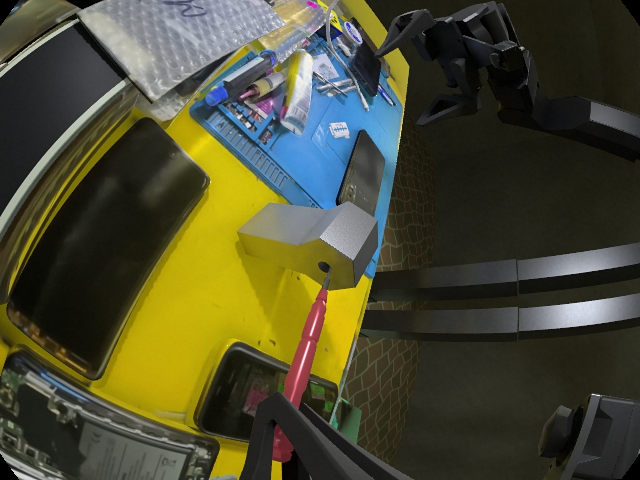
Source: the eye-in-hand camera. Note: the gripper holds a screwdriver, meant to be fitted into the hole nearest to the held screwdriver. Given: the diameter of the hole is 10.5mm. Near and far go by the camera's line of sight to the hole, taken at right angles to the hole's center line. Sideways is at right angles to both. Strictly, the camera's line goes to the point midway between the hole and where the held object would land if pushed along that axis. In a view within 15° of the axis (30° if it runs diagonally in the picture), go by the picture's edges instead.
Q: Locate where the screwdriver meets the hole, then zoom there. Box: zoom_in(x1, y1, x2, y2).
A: zoom_in(280, 250, 380, 350)
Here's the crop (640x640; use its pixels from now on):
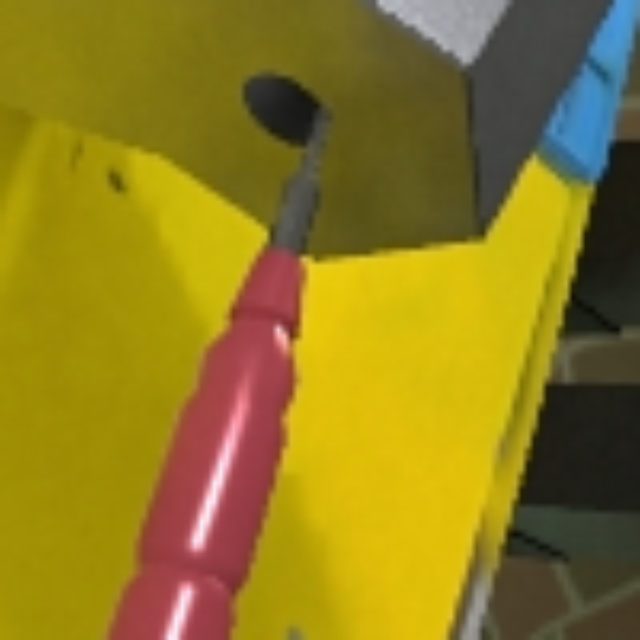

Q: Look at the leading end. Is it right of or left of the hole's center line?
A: Right

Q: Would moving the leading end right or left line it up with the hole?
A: Left

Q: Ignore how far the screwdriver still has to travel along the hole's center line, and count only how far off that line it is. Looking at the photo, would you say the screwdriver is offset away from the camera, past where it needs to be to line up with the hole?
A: No

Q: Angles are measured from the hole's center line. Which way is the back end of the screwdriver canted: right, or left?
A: It's canted right.

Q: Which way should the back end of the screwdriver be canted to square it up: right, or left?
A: It should be canted left.

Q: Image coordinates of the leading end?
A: (327, 103)

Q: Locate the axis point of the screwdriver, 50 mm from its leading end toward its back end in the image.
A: (196, 544)

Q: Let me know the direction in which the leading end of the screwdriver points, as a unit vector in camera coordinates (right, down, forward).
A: [0.25, -0.70, 0.67]

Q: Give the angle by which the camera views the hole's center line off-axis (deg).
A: 54 deg

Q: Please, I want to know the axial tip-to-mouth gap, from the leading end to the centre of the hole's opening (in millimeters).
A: 2.6 mm

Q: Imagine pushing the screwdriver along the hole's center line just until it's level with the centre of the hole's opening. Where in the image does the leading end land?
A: (338, 87)

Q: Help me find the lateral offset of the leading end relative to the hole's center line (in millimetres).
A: 9.2 mm
